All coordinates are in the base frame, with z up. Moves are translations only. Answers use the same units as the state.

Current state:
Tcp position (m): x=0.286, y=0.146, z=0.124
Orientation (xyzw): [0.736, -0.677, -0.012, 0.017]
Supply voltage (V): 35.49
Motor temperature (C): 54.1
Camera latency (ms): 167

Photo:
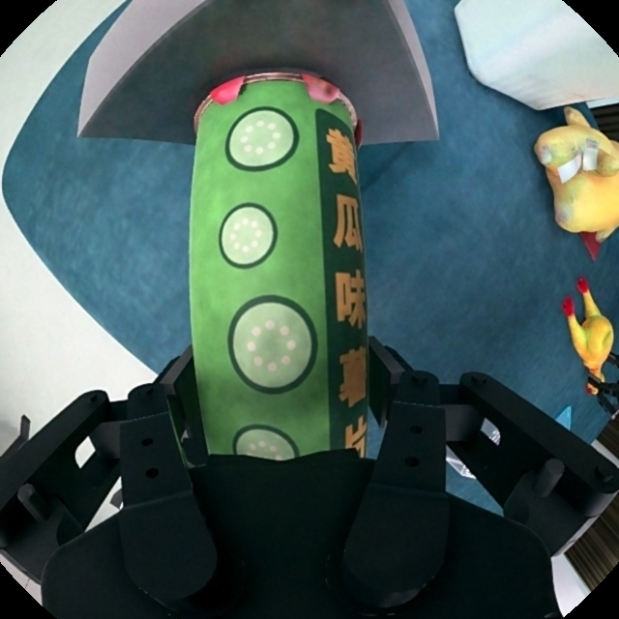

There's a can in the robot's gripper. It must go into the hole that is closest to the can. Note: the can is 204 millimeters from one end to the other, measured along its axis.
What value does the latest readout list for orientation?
[0.736, -0.677, -0.012, 0.017]
